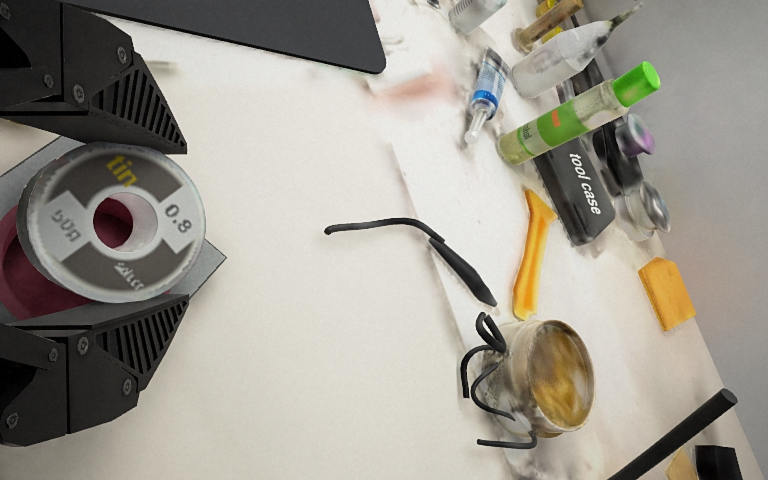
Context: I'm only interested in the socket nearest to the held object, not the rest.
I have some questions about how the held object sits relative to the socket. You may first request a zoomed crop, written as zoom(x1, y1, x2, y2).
zoom(0, 50, 350, 400)
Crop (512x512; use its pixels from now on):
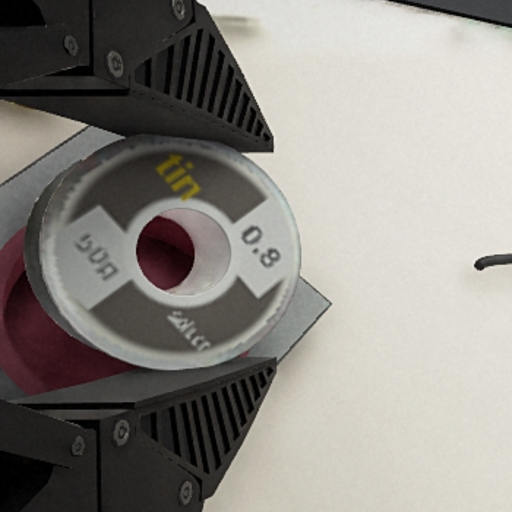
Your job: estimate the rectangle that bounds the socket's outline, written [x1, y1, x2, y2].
[2, 210, 241, 409]
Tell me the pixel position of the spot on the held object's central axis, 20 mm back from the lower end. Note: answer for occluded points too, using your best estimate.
[173, 254]
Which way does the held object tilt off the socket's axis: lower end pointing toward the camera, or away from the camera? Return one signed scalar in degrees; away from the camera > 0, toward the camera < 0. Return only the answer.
+16
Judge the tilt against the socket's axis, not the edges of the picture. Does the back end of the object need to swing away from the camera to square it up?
Yes
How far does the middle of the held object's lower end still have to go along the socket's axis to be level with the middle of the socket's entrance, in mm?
16.4 mm
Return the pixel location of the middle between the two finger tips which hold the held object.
[230, 255]
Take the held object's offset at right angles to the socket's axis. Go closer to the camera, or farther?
Closer.
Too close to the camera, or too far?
Too far.
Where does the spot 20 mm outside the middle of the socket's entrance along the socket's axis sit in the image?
[141, 286]
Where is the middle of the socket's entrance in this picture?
[132, 306]
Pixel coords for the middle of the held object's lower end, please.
[152, 253]
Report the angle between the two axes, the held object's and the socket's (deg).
20
